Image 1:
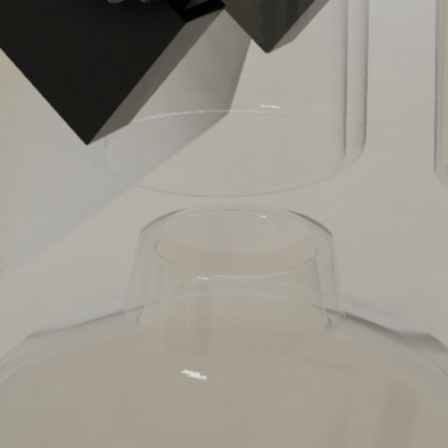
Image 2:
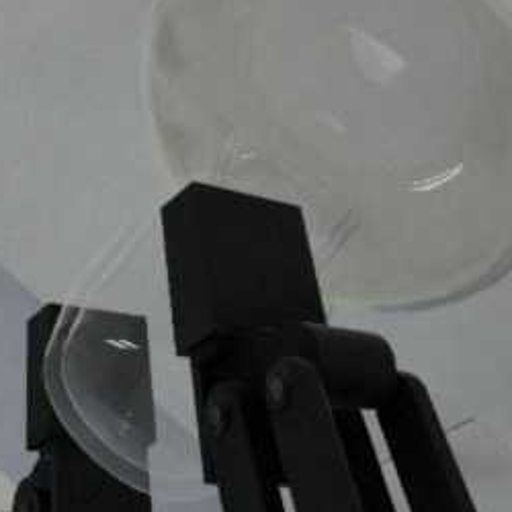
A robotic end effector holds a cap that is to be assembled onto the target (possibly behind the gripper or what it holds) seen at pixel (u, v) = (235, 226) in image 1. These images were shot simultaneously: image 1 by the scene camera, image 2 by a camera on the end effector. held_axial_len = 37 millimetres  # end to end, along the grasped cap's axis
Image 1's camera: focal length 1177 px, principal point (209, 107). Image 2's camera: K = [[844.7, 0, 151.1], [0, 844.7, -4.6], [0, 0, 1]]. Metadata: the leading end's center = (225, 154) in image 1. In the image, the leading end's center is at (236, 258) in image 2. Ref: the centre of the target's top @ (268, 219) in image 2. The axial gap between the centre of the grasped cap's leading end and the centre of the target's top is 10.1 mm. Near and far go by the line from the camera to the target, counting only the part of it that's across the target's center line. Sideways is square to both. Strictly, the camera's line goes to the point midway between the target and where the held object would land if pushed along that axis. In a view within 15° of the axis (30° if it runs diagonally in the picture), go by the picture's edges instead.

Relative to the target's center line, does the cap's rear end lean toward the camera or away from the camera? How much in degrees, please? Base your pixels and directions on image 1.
1° toward
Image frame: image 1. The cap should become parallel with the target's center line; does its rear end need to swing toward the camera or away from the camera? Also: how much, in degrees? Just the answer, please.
1° away
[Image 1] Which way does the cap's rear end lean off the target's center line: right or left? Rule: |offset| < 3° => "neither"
neither
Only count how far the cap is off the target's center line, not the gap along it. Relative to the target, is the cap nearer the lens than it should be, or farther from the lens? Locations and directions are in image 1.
Nearer
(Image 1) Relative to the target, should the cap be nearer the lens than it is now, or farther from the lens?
Farther
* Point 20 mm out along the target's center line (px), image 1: (237, 72)
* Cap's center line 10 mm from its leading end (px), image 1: (224, 75)
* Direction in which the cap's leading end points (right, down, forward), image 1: [0.02, 0.96, 0.27]
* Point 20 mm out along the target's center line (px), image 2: (222, 292)
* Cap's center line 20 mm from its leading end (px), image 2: (180, 341)
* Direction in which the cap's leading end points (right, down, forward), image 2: [0.49, -0.34, 0.80]
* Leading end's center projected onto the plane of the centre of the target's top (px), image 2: (258, 224)
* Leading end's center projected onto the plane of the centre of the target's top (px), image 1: (225, 231)
